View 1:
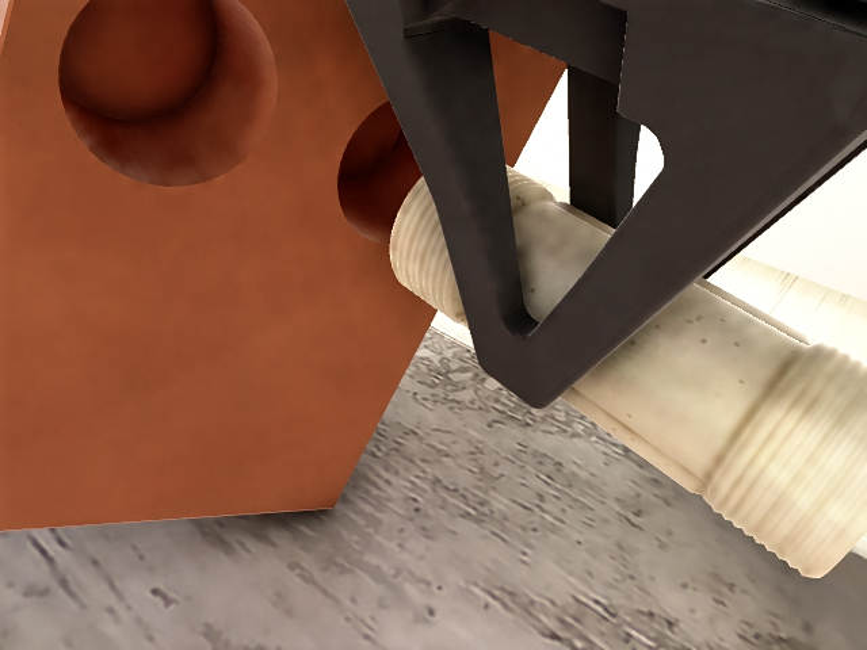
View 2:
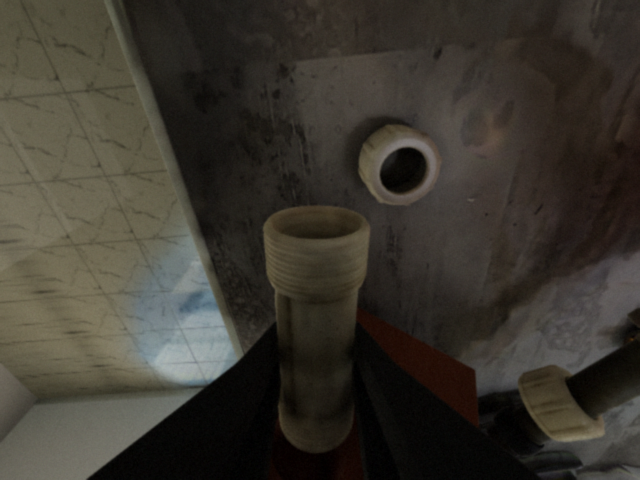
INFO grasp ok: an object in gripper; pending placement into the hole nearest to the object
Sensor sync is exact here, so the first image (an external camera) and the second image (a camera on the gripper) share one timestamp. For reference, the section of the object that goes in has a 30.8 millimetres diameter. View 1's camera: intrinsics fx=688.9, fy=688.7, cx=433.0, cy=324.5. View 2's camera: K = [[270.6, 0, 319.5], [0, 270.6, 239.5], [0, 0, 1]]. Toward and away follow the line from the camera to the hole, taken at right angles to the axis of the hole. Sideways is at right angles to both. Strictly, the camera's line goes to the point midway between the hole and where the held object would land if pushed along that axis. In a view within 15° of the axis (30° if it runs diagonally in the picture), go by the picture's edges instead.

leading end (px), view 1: [442, 219]
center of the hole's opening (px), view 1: [411, 172]
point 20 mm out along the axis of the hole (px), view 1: [463, 213]
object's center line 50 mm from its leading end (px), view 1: [654, 354]
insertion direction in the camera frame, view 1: [-0.52, -0.54, 0.66]
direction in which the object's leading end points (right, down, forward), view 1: [-0.70, -0.53, 0.48]
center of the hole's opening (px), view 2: [309, 442]
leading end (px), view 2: [316, 414]
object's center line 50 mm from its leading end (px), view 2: [316, 320]
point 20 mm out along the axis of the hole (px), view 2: [321, 417]
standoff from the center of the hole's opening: 13 mm
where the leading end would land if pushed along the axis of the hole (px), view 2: [309, 429]
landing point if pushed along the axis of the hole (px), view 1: [411, 193]

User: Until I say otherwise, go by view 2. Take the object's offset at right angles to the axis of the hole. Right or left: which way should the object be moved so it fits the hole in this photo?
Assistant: right

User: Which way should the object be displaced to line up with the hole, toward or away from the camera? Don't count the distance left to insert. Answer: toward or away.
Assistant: toward

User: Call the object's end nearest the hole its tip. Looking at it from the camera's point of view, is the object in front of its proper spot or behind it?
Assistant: behind

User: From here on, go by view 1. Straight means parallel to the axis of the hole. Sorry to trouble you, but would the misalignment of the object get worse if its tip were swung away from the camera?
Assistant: No
